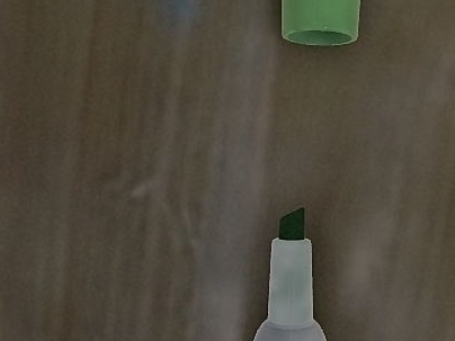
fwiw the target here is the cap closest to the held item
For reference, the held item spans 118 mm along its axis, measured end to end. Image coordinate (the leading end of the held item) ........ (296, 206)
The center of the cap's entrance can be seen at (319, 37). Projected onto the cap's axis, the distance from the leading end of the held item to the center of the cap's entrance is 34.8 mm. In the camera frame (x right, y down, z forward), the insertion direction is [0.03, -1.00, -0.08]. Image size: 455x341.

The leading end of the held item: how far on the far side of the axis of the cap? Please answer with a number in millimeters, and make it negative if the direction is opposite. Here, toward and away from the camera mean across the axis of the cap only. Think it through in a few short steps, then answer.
Leading end at (296, 206), cap at (319, 37)
Gap along the axis ≈ 34.8 mm
Pushed straight in, it lands at (301, 32)
Its miss has a component of 5.1 px nearer to the camera
Scale that way ≈ 1.11 px/mm
Offset = 5.1 / 1.11 = 4.6 mm
Answer: -4.6
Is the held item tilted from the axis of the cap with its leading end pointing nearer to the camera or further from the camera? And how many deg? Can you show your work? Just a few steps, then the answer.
Leading end at (296, 206)
20 mm back along its center line: (295, 305)
If it were straight, that would be at (293, 303)
The difference has a component of 2.1 px nearer to the camera
At about 1.6 px/mm, that's 2.1 / 1.6 = 1.3 mm
Its tail end leans asin(1.3 / 20) = 4° that way, so its leading end points further from the camera
Answer: 4 deg further
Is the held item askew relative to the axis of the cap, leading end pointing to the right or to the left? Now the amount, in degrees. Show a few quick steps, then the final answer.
Leading end at (296, 206)
20 mm back along its center line: (295, 305)
If it were straight, that would be at (293, 303)
The difference has a component of 1.5 px to the right
At about 4.89 px/mm, that's 1.5 / 4.89 = 0.3 mm
Its tail end leans asin(0.3 / 20) = 1° that way, so its leading end points to the left
Answer: 1 deg left
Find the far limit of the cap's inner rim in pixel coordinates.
(318, 44)
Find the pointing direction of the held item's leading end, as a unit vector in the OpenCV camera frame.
[0.02, -1.00, -0.01]
